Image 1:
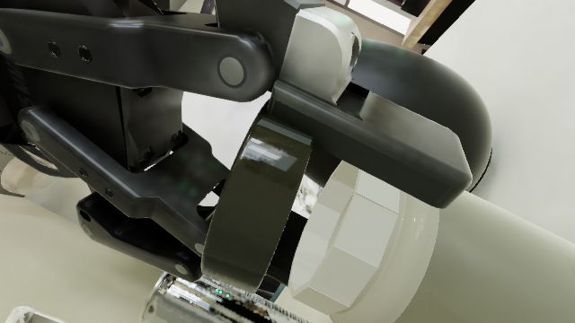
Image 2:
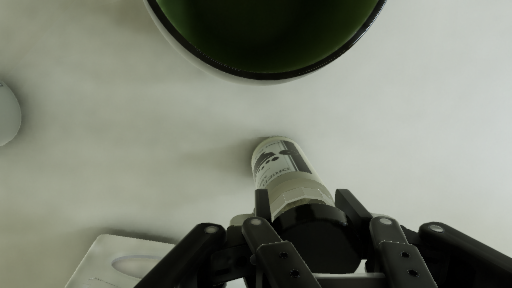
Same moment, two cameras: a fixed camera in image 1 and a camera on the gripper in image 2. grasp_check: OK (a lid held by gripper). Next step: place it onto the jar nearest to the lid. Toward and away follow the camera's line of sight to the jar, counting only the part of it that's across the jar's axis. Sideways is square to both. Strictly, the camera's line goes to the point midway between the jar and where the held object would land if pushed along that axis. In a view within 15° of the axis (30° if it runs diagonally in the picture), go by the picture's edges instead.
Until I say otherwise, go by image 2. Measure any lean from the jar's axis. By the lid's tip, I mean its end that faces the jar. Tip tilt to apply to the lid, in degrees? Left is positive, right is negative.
+5°

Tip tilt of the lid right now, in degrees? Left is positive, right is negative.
-5°

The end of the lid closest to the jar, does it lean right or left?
It leans right.

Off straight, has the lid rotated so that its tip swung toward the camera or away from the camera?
Toward the camera
